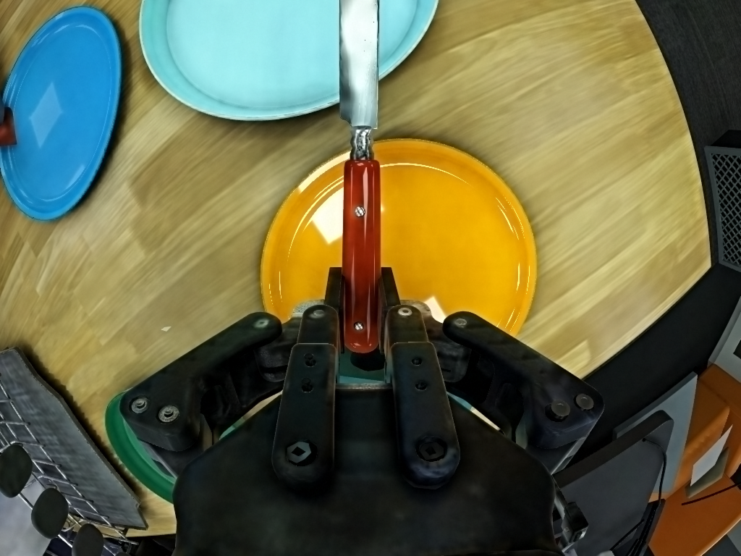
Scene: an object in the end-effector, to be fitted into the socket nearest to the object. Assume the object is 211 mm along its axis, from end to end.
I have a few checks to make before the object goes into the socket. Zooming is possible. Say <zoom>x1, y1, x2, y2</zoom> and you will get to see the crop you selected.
<zoom>270, 220, 460, 410</zoom>
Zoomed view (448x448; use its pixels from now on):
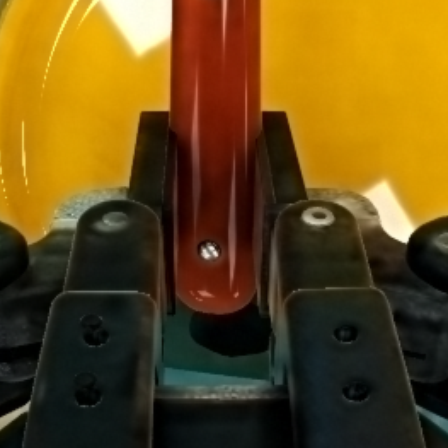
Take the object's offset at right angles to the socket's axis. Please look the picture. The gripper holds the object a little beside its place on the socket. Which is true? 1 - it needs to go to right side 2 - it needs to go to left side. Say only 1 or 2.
1
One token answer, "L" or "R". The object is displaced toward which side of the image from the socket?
L
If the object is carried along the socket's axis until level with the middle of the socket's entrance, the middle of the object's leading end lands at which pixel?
[215, 327]
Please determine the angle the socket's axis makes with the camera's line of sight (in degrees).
40 degrees
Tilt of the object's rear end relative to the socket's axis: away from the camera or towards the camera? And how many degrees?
away, 16 degrees
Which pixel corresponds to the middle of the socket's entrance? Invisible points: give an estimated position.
[234, 327]
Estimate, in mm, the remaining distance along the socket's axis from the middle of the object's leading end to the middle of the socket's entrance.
6.0 mm
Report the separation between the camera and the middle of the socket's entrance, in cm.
16.4 cm
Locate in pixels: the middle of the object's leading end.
[215, 308]
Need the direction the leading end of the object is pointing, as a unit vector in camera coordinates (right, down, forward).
[-0.01, 0.94, 0.35]
